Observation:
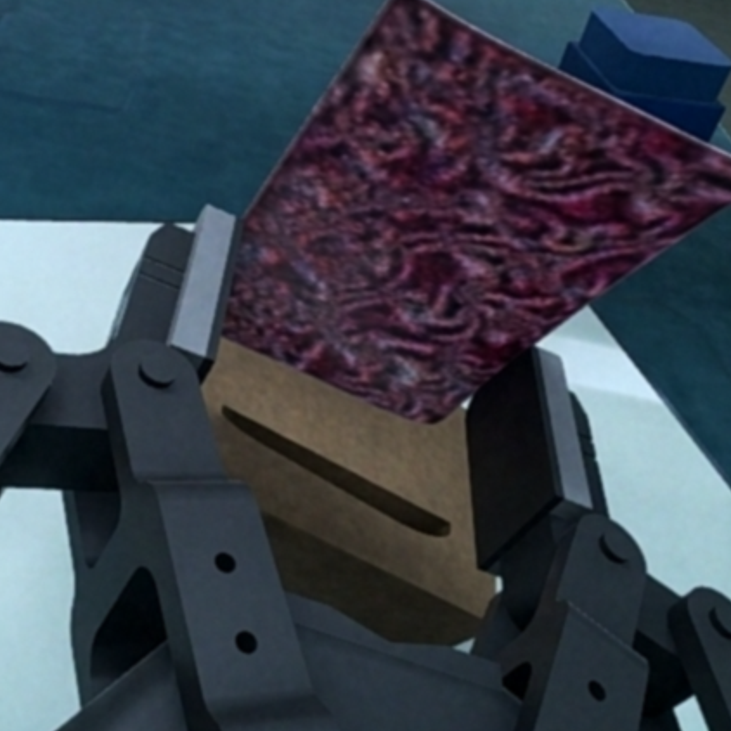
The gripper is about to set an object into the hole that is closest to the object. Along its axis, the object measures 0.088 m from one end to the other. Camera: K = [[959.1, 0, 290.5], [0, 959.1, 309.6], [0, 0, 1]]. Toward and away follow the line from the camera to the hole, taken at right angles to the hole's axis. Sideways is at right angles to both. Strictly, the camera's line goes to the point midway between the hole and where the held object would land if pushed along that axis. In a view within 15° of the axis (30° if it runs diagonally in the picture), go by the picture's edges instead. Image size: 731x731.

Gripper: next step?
Tilt the object's rear end 13 degrees away from the camera, pivoting on its leading end. Shift the object 20.3 mm down in the image and 6.5 mm away from the camera. Then push it straight in.
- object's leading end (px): (311, 375)
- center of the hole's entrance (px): (340, 479)
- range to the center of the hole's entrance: 20.6 cm
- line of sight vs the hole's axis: 45 degrees
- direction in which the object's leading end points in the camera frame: [-0.39, 0.46, 0.80]
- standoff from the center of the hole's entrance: 17.4 mm
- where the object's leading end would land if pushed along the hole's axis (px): (264, 414)
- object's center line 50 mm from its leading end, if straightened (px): (485, 229)
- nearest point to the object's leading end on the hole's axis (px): (391, 444)
